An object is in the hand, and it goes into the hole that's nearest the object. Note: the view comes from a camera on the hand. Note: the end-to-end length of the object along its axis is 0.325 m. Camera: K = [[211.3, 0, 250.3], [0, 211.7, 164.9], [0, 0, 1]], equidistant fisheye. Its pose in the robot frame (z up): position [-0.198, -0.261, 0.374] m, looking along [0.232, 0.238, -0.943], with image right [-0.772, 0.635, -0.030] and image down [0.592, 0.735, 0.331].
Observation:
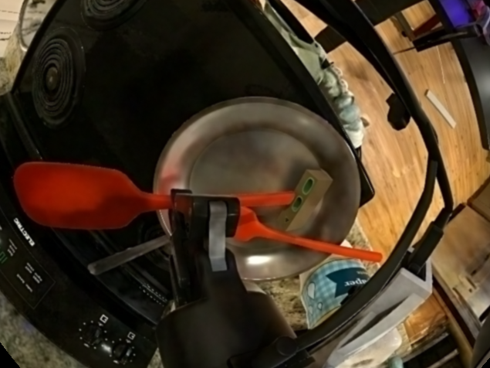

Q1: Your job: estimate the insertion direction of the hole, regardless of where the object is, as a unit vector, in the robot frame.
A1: [-0.43, 0.69, -0.58]
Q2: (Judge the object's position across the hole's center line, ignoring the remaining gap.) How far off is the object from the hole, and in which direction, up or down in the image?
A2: 9 mm up
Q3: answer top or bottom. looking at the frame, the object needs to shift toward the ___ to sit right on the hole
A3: bottom
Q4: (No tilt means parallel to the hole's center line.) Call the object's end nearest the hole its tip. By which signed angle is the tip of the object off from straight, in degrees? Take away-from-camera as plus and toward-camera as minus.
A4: -4°
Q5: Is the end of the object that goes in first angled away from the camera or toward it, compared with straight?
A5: toward
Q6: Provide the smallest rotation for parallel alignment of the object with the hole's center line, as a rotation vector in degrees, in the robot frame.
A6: [-2, -3, -2]
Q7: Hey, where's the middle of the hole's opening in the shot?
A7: (297, 203)
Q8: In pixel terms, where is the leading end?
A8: (292, 197)
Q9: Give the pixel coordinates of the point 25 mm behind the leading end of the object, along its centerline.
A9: (279, 198)
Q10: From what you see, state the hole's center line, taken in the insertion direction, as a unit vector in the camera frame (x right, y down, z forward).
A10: [0.79, 0.06, 0.61]
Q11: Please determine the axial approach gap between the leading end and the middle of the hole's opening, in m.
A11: 0.009
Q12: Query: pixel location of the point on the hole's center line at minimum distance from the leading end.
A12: (292, 204)
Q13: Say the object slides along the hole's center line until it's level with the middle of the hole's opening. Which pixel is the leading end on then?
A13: (296, 197)
